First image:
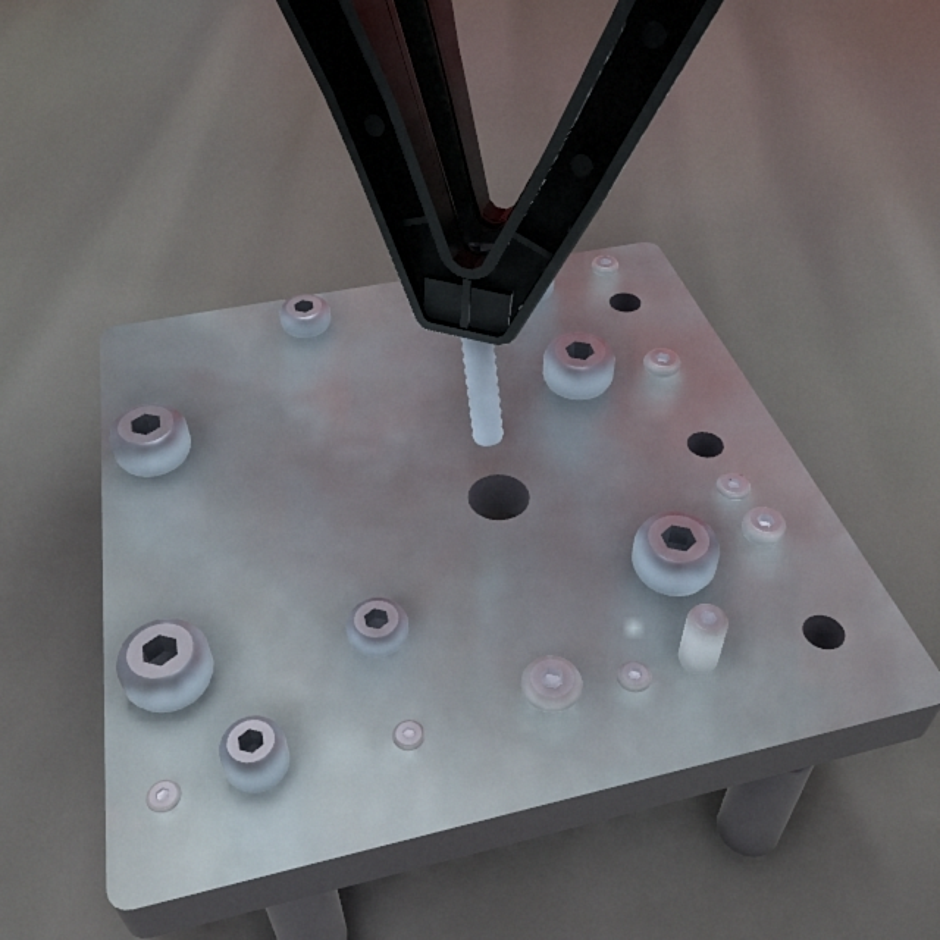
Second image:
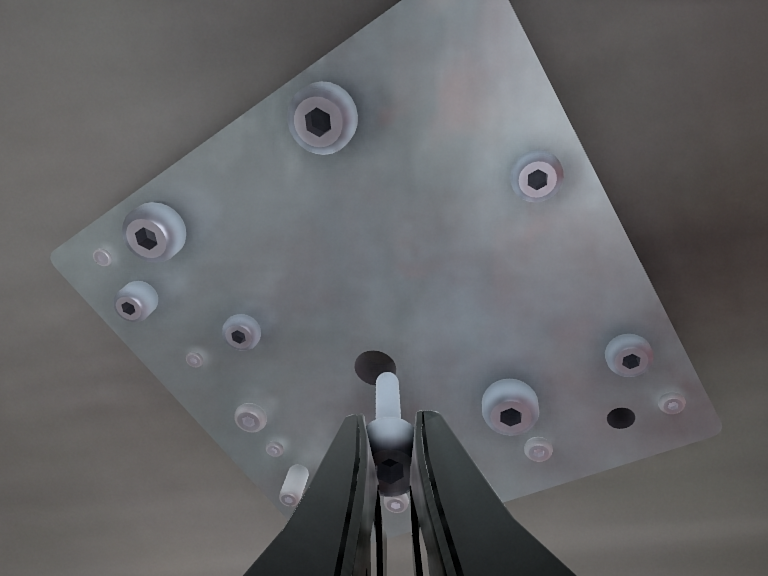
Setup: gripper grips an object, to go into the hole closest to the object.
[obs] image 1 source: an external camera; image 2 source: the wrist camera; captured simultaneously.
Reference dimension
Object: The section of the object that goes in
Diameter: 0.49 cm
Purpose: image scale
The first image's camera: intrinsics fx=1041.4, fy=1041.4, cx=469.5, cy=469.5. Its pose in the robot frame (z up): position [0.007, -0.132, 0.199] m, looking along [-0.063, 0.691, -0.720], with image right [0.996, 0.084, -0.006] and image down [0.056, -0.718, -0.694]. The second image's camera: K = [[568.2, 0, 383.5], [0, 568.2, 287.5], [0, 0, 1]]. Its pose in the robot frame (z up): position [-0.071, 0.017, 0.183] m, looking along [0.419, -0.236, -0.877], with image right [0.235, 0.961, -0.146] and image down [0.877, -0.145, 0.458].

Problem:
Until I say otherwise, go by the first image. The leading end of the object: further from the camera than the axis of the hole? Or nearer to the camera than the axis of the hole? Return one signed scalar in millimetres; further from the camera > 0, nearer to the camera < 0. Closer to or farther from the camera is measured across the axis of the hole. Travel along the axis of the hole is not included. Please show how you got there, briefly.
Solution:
The first image: leading end at (488, 438), hole at (498, 497)
The second image: leading end at (387, 380), hole at (375, 368)
Let g be the gap along the axis, d the offset away from the first image's camera, and s the offset to the right in the first image
s ≈ -1.8 mm
In the first image it looks 9.2 mm out along the axis: 0.68 g + 0.74 d + 0.01 s = 9.2
In the second image it looks 1.9 mm out along the axis: 0.6 g - 0.4 d + 0.69 s = 1.9
Solving: g = 8.4 mm, d = 4.7 mm
Answer: 4.7

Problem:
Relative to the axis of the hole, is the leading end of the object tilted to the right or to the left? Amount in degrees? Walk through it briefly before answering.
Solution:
Leading end at (488, 438)
10 mm back along its center line: (482, 383)
If it were straight, that would be at (488, 390)
The difference has a component of 6.7 px to the left
At about 6.59 px/mm, that's 6.7 / 6.59 = 1.0 mm
Its back end leans asin(1.0 / 10) = 6° that way, so its leading end points to the right
Answer: right, 6°

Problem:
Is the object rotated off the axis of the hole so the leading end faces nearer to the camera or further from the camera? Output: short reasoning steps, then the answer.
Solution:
If it were straight, the object would be seen about 46° from end-on
It's seen about 57° from end-on
Its back end leans 57 - 46 = 11° further from the camera, so its leading end points nearer to the camera
Answer: nearer

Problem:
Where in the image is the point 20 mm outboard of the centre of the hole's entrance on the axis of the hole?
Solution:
(500, 404)

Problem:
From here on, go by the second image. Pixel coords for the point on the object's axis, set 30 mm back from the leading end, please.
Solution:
(389, 466)

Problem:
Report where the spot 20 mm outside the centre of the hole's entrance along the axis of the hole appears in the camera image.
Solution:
(359, 425)

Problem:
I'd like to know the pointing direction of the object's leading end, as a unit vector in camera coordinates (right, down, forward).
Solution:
[-0.01, -0.32, 0.95]

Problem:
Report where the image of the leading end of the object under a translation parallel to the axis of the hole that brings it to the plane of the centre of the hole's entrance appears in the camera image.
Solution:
(392, 358)

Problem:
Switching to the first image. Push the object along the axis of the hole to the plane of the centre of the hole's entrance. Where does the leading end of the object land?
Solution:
(488, 475)
